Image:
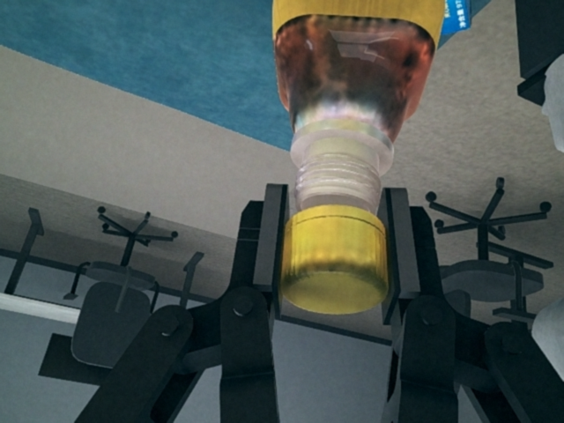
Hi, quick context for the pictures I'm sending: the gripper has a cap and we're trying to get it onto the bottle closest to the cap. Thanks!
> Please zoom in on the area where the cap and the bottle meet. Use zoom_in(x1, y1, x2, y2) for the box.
zoom_in(240, 140, 430, 330)
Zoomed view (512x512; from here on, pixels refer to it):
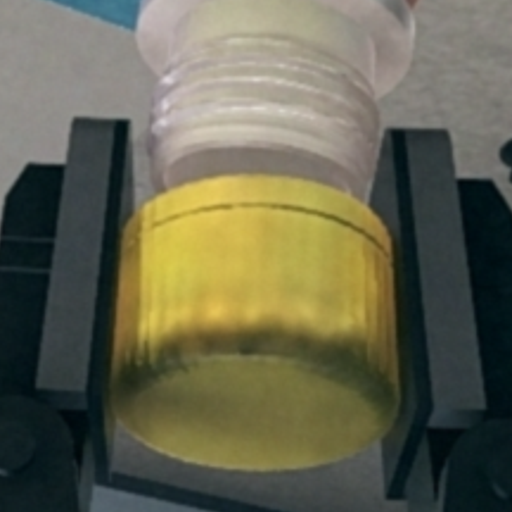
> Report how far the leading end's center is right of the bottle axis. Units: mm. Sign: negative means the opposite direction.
0.5
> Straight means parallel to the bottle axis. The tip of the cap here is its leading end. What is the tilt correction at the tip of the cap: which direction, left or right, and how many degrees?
Right, 5°
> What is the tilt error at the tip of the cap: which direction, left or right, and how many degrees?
Left, 5°
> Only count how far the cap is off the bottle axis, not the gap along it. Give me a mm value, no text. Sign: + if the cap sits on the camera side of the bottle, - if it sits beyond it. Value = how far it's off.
-1.8
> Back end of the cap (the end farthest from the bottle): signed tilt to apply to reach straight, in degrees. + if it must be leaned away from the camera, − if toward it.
9°
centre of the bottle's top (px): [256, 190]
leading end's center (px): [254, 247]
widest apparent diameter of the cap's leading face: 271 px
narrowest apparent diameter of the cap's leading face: 142 px
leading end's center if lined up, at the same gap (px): [250, 240]
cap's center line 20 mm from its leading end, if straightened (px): [234, 417]
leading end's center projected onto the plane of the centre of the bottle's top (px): [259, 197]
